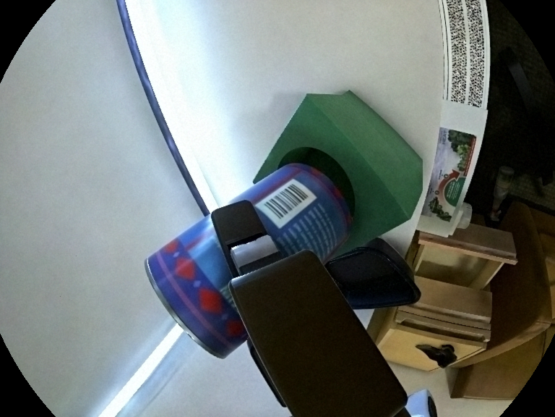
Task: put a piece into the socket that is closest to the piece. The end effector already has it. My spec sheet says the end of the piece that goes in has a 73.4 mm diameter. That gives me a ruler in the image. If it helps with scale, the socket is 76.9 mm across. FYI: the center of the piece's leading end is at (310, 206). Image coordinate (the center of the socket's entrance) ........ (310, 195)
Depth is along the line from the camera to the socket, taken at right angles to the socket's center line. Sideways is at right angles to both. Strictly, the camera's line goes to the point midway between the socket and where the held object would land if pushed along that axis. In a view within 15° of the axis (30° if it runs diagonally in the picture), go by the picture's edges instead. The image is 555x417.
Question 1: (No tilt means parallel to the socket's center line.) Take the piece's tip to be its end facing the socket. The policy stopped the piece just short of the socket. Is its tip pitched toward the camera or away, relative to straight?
Its tip is pitched toward the camera.
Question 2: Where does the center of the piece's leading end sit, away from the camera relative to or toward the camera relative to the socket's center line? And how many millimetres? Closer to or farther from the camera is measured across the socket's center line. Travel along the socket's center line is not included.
toward, 1.1 mm
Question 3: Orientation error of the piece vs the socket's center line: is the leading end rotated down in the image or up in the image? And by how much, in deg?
up, 6°
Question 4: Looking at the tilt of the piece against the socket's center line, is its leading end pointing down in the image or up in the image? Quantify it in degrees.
up, 6°
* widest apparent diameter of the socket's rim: 97 px
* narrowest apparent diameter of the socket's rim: 71 px
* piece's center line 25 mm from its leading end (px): (288, 225)
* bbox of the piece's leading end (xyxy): [277, 162, 352, 244]
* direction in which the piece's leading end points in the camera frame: [0.71, -0.53, 0.46]
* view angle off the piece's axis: 55°
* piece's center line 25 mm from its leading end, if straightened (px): (289, 221)
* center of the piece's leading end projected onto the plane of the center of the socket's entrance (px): (316, 202)
